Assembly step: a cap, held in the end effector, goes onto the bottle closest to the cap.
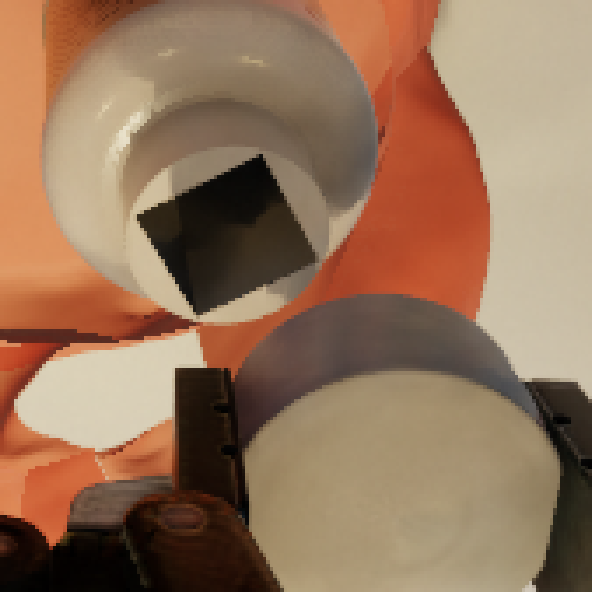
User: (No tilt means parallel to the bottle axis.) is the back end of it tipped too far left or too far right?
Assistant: left
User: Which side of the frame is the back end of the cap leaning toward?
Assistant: Left
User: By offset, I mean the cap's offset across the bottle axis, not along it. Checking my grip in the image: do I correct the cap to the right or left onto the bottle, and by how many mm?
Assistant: Left, 11.7 mm
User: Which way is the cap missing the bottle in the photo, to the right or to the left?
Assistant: It's missing it to the right.
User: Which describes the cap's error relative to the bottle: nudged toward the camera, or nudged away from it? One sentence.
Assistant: It's nudged away from the camera.
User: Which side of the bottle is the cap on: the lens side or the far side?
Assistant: the far side
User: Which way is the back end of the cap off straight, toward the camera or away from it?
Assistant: Toward the camera, by 6°.
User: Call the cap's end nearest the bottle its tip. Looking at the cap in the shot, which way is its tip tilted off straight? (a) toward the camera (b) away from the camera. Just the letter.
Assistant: b
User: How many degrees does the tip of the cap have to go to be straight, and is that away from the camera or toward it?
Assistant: 6°, toward the camera
